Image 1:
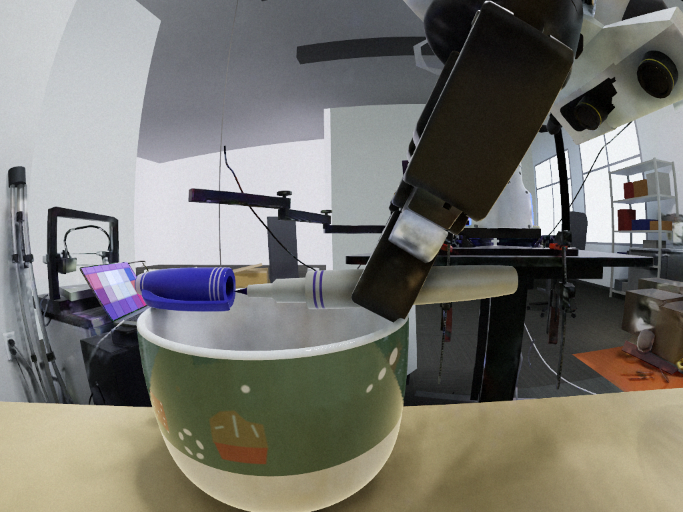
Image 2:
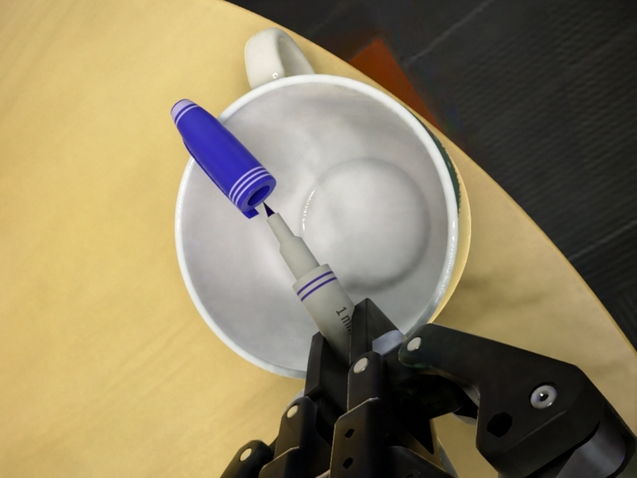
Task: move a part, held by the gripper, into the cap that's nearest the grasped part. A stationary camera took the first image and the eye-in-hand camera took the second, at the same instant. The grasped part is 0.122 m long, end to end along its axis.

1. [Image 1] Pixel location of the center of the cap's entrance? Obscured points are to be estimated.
(229, 288)
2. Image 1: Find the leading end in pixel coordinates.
(233, 291)
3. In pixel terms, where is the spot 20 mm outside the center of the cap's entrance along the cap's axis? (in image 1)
(273, 289)
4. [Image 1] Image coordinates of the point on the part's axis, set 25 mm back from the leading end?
(286, 290)
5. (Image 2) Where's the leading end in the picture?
(262, 200)
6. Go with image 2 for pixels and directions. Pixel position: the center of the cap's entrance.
(258, 195)
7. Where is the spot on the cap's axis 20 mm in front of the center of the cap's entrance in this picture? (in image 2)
(292, 233)
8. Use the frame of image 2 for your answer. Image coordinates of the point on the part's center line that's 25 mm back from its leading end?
(296, 253)
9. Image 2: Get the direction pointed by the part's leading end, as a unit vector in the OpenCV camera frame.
[-0.54, -0.81, 0.22]
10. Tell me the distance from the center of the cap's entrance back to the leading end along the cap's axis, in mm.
2 mm
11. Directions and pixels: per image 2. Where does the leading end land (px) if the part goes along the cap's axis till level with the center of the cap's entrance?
(259, 197)
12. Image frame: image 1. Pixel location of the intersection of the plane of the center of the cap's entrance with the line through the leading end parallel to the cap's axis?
(229, 291)
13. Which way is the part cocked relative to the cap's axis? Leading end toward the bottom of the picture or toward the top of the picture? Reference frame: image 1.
Down
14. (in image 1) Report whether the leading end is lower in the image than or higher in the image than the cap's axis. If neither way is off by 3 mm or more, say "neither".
neither
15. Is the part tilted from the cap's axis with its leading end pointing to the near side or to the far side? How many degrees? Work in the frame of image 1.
Far side, 8 deg
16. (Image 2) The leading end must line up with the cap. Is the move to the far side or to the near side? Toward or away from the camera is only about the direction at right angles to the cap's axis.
Near side
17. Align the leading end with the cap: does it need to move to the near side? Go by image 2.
Yes
